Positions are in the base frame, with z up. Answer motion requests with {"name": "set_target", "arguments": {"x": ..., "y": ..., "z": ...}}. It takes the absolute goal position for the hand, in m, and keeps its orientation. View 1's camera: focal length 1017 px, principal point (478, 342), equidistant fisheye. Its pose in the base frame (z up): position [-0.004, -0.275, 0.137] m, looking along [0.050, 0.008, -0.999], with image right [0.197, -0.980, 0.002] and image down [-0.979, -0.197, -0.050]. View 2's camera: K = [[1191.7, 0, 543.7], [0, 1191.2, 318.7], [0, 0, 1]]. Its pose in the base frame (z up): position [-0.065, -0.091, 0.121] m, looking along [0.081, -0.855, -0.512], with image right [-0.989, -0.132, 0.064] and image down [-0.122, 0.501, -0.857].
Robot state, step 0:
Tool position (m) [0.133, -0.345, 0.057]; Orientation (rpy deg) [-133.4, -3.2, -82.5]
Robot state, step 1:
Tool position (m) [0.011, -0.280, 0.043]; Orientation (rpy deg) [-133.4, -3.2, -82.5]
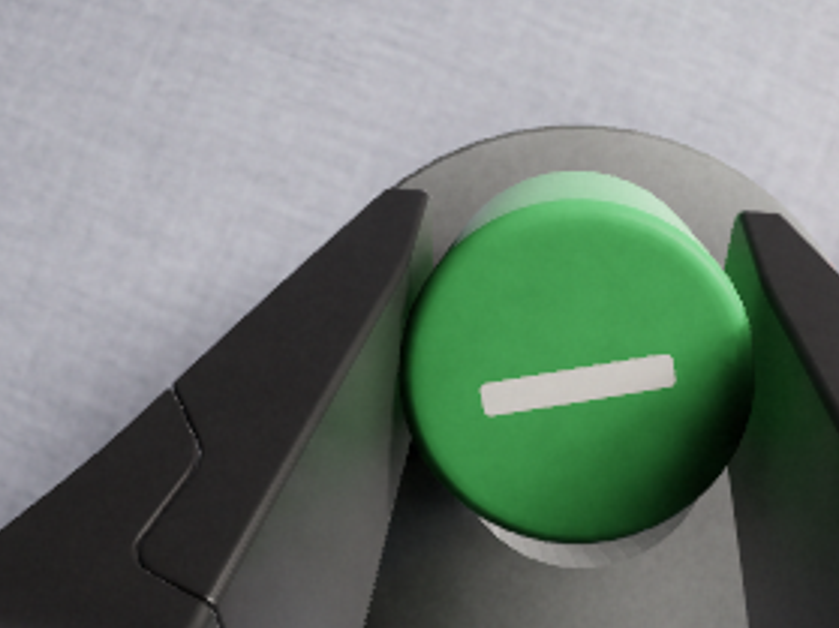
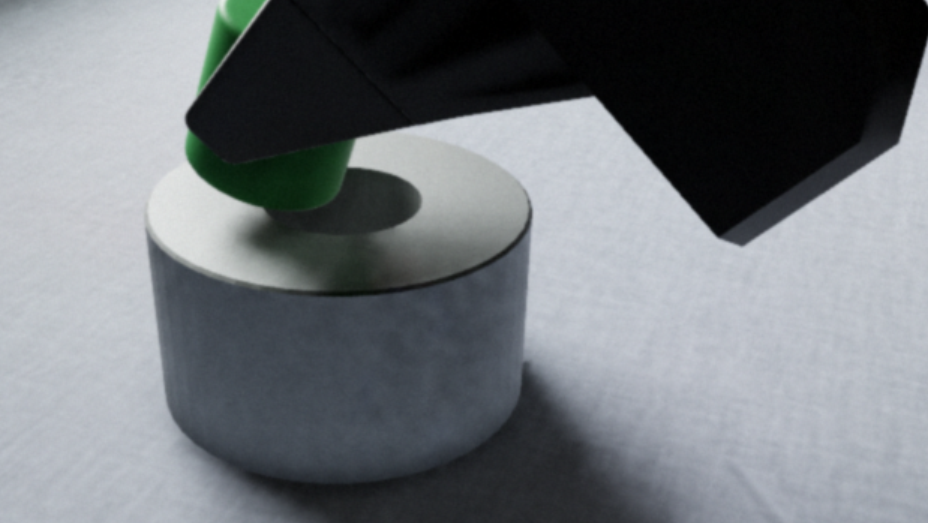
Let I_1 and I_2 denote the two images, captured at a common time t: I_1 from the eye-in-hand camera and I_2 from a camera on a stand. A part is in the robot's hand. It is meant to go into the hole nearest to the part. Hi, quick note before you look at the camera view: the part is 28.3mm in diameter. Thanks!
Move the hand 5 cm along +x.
{"name": "set_target", "arguments": {"x": 0.061, "y": -0.280, "z": 0.043}}
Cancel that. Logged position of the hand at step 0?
[0.133, -0.345, 0.057]
